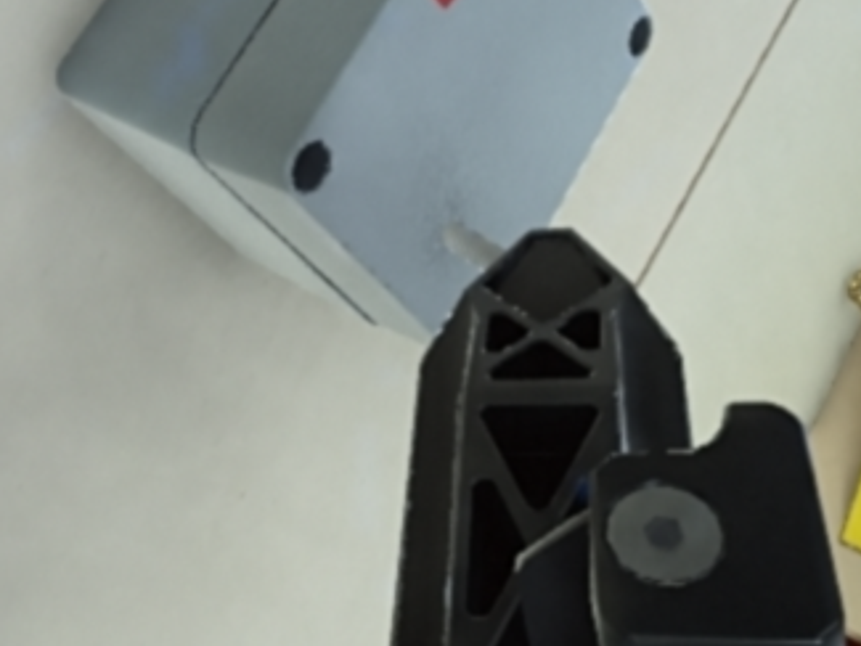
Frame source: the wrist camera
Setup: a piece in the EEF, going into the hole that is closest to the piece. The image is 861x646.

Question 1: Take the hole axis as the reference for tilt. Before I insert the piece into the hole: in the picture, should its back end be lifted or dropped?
Lifted

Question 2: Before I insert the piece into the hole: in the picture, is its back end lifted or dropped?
Dropped
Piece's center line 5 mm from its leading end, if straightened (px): (480, 244)
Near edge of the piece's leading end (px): (442, 228)

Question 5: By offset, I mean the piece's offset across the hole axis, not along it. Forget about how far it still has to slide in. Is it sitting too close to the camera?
No

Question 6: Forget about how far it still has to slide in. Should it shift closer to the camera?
Yes

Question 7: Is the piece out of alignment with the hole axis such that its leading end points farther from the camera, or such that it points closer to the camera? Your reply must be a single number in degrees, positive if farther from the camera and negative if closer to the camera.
+8
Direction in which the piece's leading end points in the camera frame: [-0.54, -0.31, 0.78]
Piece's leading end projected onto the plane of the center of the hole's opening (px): (346, 188)
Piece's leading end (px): (451, 232)
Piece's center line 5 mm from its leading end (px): (475, 248)
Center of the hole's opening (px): (312, 167)
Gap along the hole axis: 20 mm
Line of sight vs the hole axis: 51°
